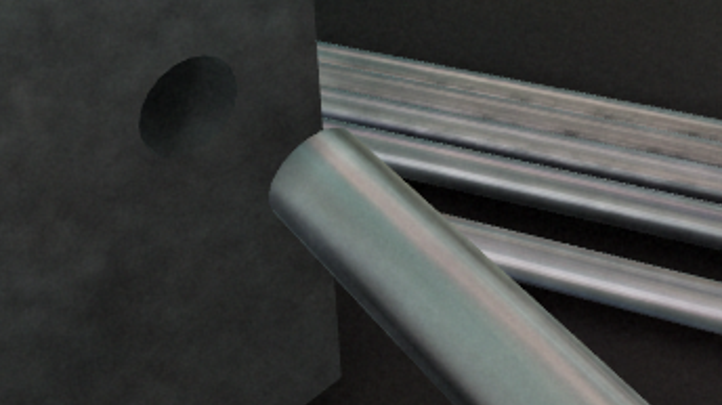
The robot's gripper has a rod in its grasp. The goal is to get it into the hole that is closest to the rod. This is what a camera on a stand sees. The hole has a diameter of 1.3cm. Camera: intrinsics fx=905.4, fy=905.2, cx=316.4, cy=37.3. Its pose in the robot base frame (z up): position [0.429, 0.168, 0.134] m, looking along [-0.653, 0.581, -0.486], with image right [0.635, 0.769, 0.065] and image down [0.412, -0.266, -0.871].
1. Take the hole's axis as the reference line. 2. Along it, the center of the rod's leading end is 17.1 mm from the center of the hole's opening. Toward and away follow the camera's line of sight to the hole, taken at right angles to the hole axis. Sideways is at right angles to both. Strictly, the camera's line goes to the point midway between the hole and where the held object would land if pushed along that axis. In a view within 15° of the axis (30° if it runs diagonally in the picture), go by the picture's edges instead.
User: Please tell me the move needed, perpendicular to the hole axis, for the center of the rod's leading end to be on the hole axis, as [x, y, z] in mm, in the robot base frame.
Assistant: [0.0, -4.1, 0.0]
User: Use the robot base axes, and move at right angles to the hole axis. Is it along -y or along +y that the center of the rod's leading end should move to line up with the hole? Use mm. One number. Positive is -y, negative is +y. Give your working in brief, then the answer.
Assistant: Move toward the bottom of the picture ≈ 3.1 mm, along [0.00, -0.77, -0.64]
Move to the far side ≈ -2.6 mm, along [0.00, 0.64, -0.77]
y: 3.1 × -0.77 + -2.6 × 0.64 = -4.1 mm
=> 4.1
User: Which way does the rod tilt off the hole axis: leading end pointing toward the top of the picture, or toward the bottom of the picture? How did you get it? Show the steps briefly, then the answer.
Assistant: Leading end at [312, 171]
20 mm back along its center line: [447, 305]
If it were straight, that would be at [453, 284]
The difference has a component of 19.2 px toward the bottom of the picture
At about 11.12 px/mm, that's 19.2 / 11.12 = 1.7 mm
Its tail end leans asin(1.7 / 20) = 5° that way, so its leading end points toward the top of the picture
=> up
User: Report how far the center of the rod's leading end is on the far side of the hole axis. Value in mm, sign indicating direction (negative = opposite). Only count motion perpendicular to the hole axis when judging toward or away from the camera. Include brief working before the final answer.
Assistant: Leading end at [312, 171], hole at [189, 107]
Gap along the axis ≈ 17.1 mm
Pushed straight in, it lands at [219, 97]
Its miss has a component of 16.0 px to the far side
Scale that way ≈ 6.04 px/mm
Offset = 16.0 / 6.04 = 2.6 mm
=> 2.6
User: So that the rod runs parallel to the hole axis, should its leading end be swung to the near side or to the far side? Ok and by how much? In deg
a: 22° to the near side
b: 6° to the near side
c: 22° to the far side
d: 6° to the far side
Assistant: d
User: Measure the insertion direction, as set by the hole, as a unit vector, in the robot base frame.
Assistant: [-1.00, 0.00, 0.00]
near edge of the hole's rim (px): [156, 81]
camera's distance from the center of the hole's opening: 10.5 cm
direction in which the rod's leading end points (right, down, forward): [-0.62, -0.53, 0.58]
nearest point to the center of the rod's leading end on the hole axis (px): [281, 185]
